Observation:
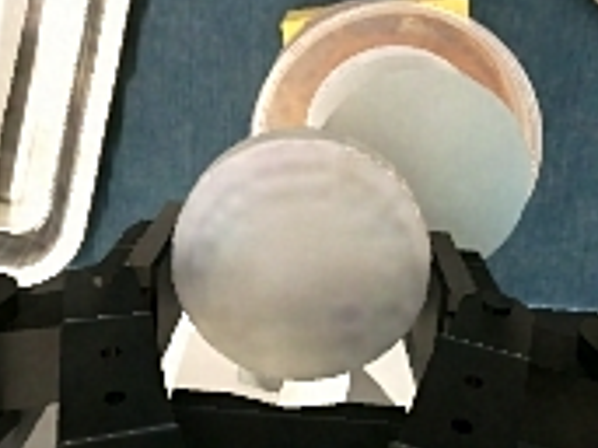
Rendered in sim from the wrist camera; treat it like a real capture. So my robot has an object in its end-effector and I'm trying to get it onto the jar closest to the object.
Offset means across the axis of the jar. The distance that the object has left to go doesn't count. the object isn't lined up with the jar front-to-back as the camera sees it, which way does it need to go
forward, toward the camera
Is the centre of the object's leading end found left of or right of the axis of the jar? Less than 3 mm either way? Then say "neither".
Left
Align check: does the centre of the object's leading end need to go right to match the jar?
Yes
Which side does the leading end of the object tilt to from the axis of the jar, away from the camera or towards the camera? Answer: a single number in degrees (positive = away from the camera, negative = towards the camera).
1
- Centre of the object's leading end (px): [301, 245]
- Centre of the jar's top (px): [419, 179]
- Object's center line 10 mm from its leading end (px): [300, 265]
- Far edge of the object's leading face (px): [330, 353]
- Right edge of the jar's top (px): [530, 152]
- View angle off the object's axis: 23 degrees
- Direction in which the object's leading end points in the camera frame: [0.03, -0.20, 0.98]
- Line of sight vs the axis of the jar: 21 degrees
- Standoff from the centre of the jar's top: 4 mm
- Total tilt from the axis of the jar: 2 degrees
